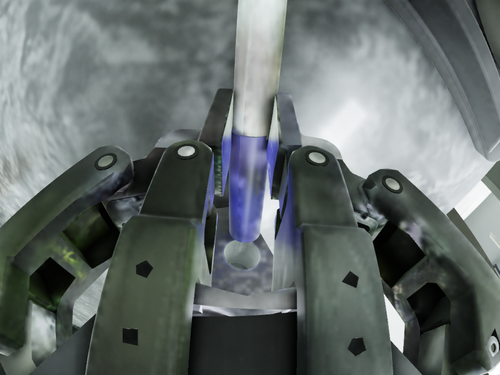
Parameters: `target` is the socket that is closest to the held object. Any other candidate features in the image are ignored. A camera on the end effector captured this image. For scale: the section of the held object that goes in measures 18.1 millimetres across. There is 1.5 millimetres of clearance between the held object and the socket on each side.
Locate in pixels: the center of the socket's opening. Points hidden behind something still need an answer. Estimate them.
(242, 253)
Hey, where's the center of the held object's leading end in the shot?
(244, 231)
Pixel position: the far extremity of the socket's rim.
(246, 240)
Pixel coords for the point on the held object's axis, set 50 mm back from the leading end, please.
(246, 155)
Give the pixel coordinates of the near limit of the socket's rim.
(238, 268)
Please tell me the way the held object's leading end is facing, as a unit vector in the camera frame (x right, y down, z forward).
[-0.03, 0.78, 0.62]
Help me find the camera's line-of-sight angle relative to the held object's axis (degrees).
41 deg
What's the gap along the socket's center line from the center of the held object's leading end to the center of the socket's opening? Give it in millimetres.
7 mm
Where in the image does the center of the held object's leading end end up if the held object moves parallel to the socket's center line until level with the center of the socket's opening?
(242, 239)
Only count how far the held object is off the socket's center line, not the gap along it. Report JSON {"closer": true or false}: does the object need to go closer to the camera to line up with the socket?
{"closer": true}
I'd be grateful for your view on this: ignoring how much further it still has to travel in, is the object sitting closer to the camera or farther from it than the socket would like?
farther
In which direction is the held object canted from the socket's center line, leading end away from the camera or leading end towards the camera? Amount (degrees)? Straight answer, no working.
away, 3 deg
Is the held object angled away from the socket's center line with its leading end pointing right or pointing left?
right
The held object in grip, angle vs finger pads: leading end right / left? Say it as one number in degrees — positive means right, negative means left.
3
